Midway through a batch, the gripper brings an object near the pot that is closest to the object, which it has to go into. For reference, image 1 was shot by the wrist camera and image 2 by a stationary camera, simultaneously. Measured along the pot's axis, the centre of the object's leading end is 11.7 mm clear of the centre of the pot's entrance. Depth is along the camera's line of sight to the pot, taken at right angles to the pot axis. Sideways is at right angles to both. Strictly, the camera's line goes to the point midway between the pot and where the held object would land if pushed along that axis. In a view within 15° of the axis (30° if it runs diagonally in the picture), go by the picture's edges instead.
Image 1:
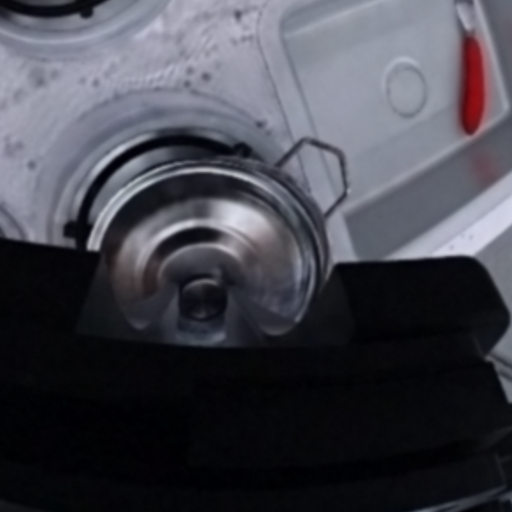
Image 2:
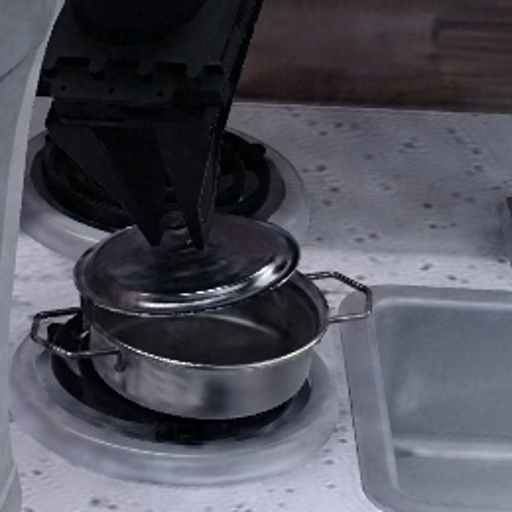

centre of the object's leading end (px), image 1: (203, 276)
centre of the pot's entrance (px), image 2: (204, 302)
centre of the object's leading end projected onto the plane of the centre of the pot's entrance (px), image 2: (184, 290)
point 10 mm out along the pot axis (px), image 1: (228, 284)

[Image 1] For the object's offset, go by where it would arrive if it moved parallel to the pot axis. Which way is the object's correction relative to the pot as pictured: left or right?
Right

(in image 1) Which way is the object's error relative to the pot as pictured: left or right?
Left
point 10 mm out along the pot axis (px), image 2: (206, 280)
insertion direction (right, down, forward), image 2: [-0.05, 0.87, 0.48]
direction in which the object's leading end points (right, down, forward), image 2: [0.14, 0.90, 0.42]
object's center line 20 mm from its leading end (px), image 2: (181, 220)
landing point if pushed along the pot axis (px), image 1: (198, 265)

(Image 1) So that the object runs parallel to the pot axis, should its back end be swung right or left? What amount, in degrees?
right, 10°
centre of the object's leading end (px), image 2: (186, 265)

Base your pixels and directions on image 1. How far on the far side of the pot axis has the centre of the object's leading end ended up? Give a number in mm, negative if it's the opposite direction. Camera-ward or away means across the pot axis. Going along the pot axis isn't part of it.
-9
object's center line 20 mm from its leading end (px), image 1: (202, 297)
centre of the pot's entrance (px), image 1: (223, 275)

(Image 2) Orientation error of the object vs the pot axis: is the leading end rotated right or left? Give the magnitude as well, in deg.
right, 11°

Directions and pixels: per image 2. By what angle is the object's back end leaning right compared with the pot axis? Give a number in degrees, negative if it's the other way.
-11
